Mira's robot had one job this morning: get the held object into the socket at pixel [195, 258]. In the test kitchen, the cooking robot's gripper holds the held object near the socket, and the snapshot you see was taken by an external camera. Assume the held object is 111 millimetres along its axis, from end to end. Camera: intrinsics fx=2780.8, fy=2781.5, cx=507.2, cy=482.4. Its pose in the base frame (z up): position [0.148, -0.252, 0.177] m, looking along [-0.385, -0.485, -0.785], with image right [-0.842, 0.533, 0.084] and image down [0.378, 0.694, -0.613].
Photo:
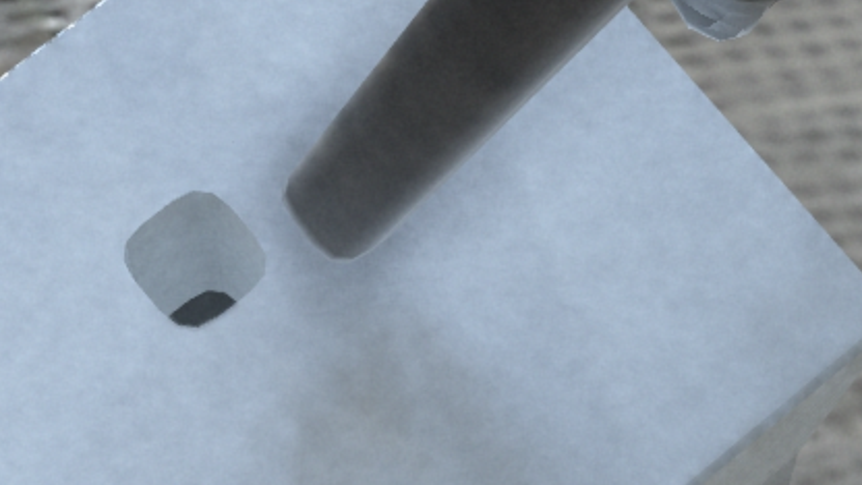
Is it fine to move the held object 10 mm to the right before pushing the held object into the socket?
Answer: Not yet. That move goes the wrong way. Swing the held object's back end 11° to the left and 5° away from the viewer, pivoting on its leading end. Move the held object 10 mm to the left. Then slide it straight in.
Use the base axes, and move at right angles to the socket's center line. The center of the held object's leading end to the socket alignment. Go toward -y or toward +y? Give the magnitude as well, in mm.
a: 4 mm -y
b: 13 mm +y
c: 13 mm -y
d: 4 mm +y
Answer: a
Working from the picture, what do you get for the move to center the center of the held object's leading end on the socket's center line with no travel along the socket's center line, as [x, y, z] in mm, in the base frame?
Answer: [9.0, -4.4, -0.7]
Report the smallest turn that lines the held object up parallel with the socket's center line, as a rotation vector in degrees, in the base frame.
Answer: [9, 7, -5]
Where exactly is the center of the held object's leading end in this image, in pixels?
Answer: [341, 204]
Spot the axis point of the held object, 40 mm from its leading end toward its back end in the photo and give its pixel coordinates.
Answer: [502, 27]
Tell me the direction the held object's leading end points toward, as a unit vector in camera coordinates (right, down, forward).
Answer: [-0.27, 0.13, 0.95]
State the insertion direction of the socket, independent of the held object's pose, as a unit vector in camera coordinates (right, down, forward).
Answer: [-0.07, 0.21, 0.98]
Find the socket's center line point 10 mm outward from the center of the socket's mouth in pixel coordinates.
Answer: [188, 215]
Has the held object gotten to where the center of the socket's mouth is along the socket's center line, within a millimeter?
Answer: no
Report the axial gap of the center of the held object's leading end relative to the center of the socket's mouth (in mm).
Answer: 10 mm
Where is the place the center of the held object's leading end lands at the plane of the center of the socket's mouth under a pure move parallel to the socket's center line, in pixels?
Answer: [340, 248]
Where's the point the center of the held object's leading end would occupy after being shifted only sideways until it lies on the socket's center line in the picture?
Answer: [188, 215]
